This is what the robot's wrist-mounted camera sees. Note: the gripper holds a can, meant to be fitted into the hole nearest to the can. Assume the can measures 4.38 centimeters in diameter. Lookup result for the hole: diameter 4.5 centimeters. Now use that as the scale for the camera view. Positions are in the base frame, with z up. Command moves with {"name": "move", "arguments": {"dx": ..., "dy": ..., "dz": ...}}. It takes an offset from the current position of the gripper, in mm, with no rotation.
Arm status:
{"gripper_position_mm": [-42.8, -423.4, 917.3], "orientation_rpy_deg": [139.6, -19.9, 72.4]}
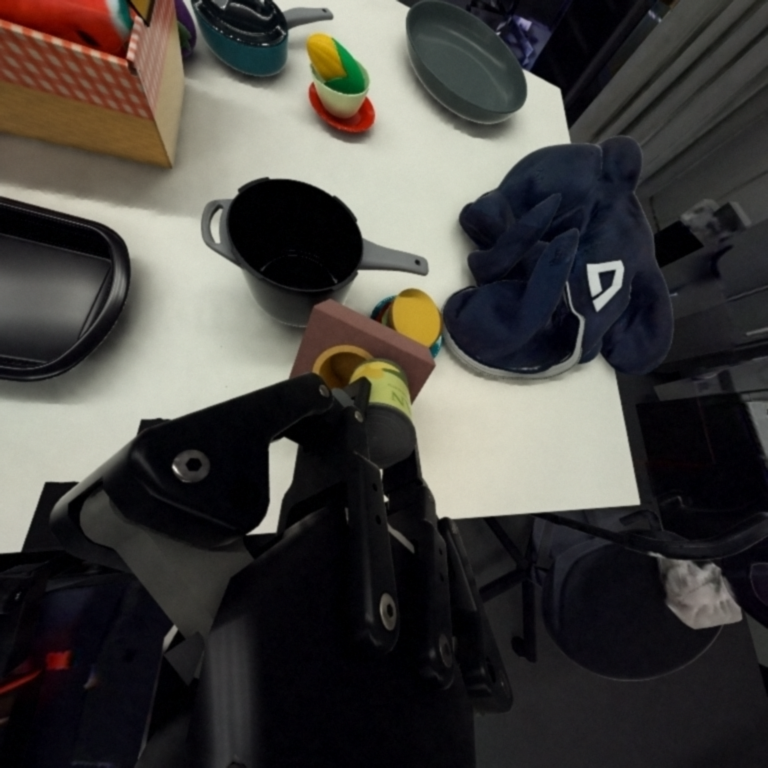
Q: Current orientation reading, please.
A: [139.6, -19.9, 72.4]
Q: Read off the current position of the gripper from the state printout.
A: [-42.8, -423.4, 917.3]
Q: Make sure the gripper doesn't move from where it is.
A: {"name": "move", "arguments": {"dx": 0.0, "dy": 0.0, "dz": 0.0}}
